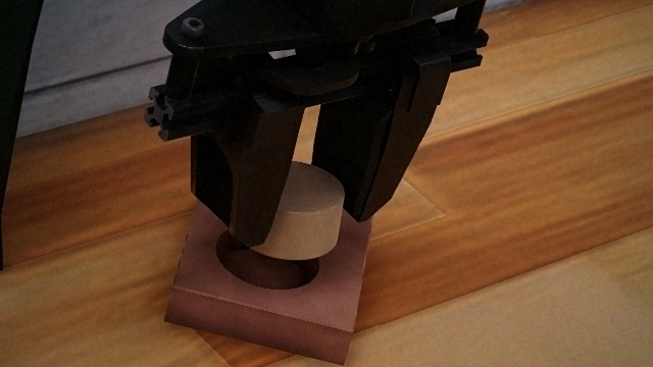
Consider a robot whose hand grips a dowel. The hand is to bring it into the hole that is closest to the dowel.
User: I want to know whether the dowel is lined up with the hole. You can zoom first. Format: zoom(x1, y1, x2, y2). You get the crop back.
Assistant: zoom(160, 137, 390, 367)
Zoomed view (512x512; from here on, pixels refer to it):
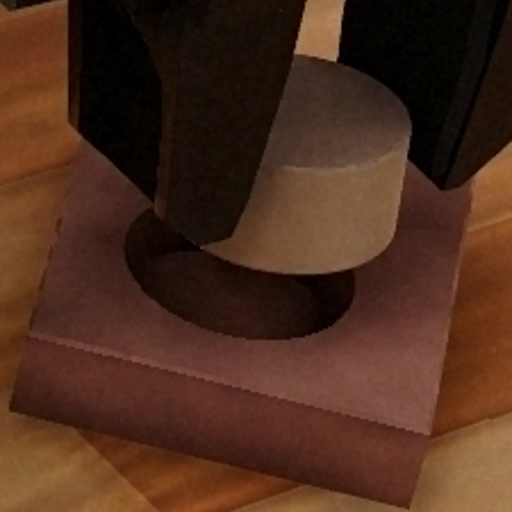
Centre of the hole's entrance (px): [239, 265]
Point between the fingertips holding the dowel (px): [284, 171]
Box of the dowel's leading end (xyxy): [164, 156, 394, 277]
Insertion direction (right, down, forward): [-0.22, 0.80, 0.56]
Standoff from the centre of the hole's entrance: 8 mm
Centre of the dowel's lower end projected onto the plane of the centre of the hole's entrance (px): [264, 271]
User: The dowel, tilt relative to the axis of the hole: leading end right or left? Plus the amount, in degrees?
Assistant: 5° right
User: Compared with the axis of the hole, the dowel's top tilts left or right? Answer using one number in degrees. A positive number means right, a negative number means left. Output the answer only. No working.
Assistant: -5
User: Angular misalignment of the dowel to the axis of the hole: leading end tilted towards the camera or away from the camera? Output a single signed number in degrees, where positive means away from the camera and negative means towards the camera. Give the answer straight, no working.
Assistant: -5
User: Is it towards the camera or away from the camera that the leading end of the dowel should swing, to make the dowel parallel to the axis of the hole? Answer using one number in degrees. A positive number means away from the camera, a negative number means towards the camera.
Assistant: 5
